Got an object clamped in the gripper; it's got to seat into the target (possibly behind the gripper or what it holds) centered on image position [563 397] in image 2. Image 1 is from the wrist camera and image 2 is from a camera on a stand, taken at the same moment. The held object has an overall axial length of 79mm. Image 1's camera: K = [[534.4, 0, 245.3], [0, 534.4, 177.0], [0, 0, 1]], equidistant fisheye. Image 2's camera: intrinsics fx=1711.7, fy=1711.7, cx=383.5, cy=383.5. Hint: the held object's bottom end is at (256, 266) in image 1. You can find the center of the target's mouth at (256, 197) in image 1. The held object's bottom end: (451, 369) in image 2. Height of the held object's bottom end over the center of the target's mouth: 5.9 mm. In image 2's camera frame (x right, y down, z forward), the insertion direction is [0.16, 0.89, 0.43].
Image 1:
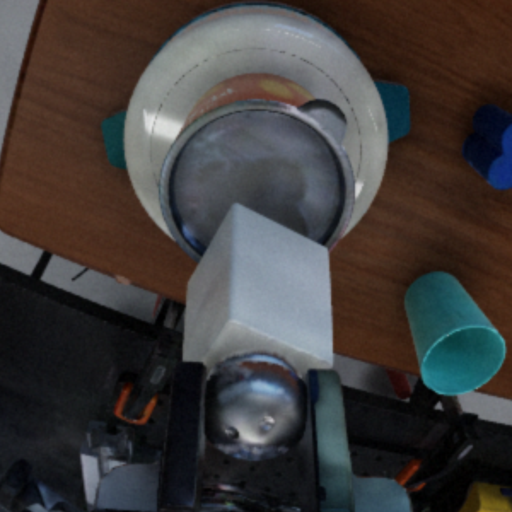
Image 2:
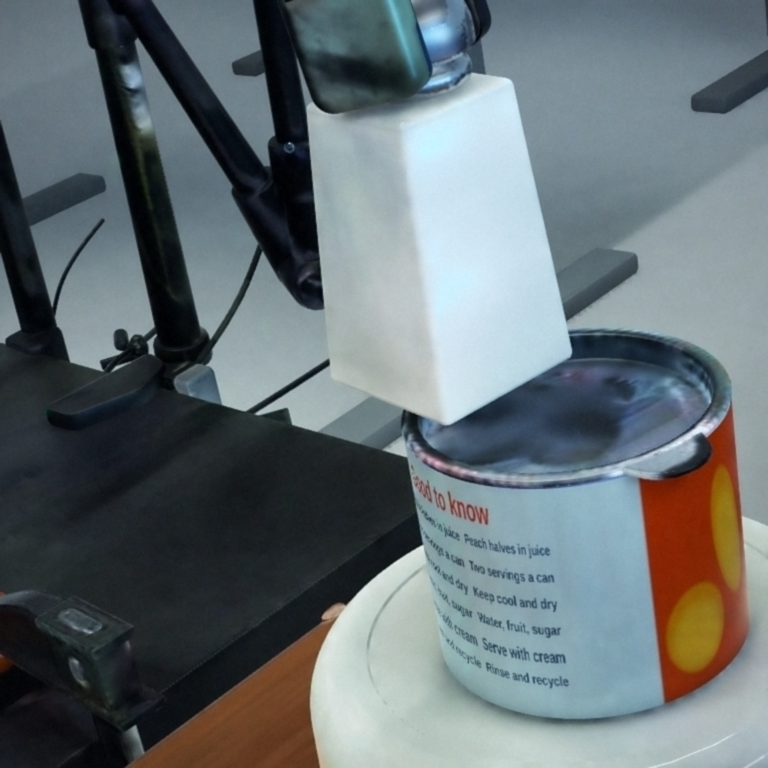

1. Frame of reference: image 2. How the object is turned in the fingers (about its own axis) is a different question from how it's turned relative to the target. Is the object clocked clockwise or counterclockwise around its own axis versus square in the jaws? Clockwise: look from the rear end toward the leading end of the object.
Clockwise

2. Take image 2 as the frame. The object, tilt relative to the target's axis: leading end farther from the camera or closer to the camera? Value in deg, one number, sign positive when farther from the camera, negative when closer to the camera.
0.9

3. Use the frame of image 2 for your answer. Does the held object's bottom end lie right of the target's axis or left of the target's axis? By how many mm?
21.0 mm left

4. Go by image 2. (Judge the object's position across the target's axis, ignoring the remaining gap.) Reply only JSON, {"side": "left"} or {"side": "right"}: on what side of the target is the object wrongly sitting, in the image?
{"side": "left"}

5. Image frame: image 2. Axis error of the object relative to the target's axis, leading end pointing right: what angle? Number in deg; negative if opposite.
-1.4

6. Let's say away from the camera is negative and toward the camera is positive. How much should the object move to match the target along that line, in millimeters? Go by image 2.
+7.7 mm

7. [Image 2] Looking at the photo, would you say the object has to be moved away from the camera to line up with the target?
No
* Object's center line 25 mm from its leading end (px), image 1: (256, 307)
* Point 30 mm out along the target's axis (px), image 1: (255, 239)
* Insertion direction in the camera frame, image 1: [0.03, -0.35, 0.94]
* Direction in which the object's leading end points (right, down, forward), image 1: [0.02, -0.32, 0.95]
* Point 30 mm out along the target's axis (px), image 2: (544, 256)
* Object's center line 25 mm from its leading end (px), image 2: (435, 254)
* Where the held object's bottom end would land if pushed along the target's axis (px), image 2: (455, 396)
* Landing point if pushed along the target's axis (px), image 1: (256, 257)

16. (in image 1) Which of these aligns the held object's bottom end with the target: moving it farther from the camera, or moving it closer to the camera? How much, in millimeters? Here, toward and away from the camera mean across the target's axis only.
22.3 mm closer

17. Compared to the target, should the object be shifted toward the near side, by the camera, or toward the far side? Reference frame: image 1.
Toward the near side, 22.3 mm.
